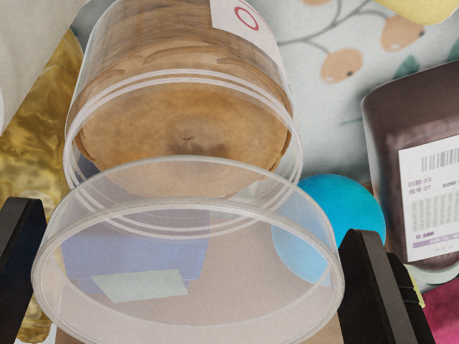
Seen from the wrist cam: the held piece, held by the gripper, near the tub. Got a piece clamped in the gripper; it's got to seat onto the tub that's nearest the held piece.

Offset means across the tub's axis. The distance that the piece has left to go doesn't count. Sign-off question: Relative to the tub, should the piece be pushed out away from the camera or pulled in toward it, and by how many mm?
In toward the camera, 2 mm
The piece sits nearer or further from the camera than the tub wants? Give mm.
Further, 2 mm.
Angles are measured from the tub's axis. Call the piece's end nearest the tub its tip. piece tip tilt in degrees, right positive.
4
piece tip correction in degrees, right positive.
-4
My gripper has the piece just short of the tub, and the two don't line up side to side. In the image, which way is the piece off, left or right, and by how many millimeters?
Right, 1 mm
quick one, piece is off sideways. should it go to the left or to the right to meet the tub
to the left
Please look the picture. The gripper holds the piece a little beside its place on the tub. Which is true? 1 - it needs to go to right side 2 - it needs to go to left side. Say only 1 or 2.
2
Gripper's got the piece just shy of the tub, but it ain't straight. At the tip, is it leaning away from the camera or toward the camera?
Away
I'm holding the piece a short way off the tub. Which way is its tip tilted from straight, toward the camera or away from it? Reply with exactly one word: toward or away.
away
